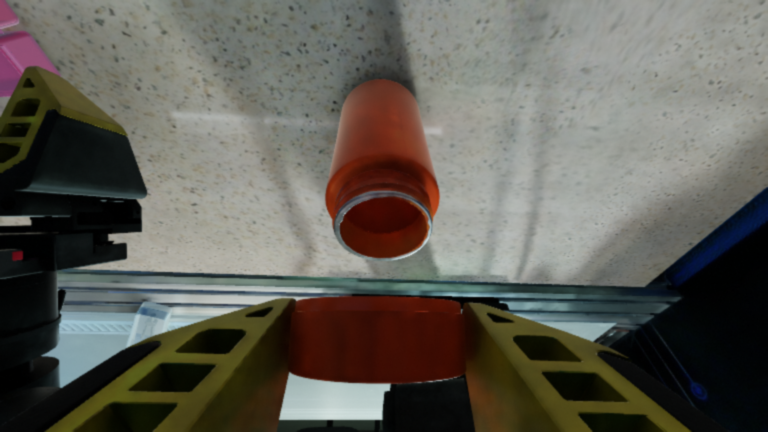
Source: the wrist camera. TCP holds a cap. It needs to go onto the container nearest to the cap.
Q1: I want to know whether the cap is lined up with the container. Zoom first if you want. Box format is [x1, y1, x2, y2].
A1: [260, 70, 550, 360]
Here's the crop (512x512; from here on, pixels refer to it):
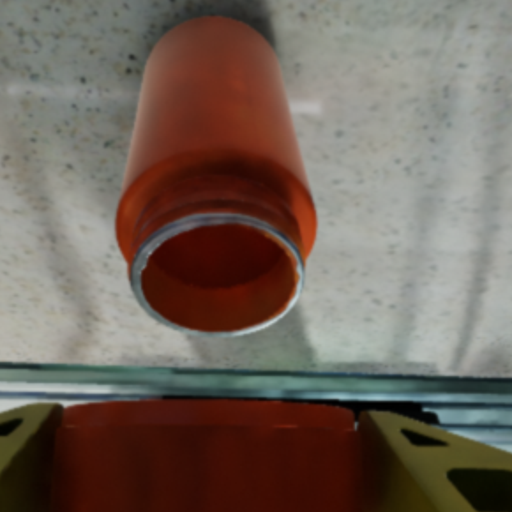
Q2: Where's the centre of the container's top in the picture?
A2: (217, 284)
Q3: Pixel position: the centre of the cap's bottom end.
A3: (209, 412)
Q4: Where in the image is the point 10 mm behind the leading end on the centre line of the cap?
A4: (208, 473)
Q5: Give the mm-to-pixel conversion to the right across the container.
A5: 4.3
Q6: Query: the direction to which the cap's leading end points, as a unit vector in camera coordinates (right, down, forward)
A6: [0.01, -0.94, 0.35]
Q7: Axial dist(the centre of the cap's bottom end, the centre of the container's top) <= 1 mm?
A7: No
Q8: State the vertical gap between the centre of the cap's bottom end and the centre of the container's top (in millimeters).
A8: 36
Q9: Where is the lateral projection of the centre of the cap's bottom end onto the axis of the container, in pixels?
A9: (221, 427)
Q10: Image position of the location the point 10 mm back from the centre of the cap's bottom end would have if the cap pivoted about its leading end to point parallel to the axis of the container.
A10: (209, 467)
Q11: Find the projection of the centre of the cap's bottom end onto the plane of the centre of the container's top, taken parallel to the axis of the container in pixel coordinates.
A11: (208, 267)
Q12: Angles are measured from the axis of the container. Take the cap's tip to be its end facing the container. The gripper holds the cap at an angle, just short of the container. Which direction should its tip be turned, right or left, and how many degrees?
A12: Left, 2 degrees
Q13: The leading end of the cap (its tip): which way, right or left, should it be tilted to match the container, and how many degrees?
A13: Left, 2°
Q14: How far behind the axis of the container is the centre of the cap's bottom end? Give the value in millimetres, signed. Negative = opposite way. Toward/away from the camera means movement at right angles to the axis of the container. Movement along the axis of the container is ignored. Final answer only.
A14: -6
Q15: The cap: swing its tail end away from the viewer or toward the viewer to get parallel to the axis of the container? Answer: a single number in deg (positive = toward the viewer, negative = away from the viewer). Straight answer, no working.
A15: +26
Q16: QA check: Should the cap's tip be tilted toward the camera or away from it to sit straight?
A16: The tip should be tilted 26° away from the camera.
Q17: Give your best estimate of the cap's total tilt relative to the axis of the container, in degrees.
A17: 26
